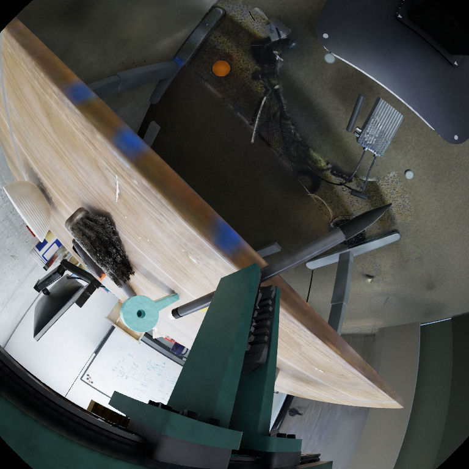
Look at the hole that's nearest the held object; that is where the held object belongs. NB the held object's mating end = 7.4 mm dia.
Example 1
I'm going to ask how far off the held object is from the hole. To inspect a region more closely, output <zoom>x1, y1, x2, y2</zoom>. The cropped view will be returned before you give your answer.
<zoom>120, 270, 220, 370</zoom>
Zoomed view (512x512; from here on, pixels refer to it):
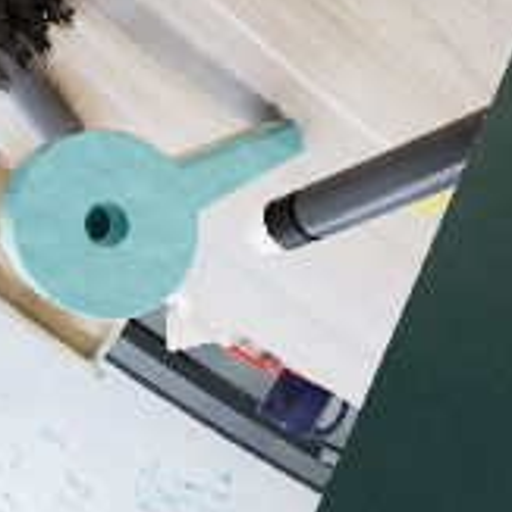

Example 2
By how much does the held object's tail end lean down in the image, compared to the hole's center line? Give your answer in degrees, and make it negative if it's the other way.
-18.6

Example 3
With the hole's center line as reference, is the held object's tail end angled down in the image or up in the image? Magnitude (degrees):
up, 18.6°

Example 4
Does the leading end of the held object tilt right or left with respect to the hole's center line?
left
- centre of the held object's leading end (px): x=259, y=234
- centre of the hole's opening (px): x=106, y=224
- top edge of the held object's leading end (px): x=255, y=213
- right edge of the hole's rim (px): x=128, y=227
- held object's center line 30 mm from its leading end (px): x=422, y=167
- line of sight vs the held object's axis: 46.3°
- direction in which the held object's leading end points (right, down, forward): [-0.82, 0.47, 0.32]

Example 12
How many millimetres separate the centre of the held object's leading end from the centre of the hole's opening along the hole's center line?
Can't tell exactly from nearly end-on: roughly 101 to 129 mm. A side view would help.
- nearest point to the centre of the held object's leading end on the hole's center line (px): x=274, y=247
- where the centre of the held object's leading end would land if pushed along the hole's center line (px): x=97, y=216
